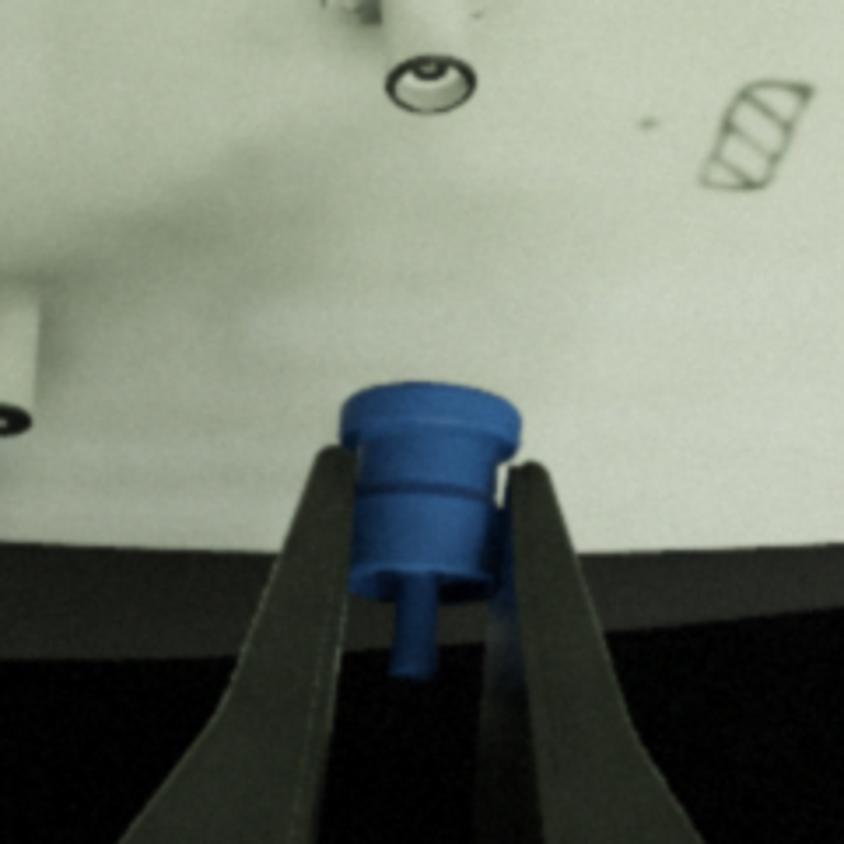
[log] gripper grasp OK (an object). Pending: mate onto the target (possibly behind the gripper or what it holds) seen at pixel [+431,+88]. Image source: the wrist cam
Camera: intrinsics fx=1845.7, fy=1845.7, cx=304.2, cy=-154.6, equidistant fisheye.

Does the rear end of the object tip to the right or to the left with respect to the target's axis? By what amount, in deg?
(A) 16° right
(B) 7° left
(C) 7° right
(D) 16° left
B

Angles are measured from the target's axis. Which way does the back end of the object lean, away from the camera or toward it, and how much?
Away from the camera, 10 degrees.

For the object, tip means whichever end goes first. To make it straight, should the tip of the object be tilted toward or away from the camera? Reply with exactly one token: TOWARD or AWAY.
AWAY
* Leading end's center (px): [431, 409]
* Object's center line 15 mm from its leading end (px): [418, 588]

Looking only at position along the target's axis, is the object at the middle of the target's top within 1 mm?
No
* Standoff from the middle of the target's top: 33.5 mm
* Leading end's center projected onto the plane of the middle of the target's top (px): [408, 87]
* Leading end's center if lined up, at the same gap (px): [457, 410]
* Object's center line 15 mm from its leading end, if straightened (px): [442, 578]
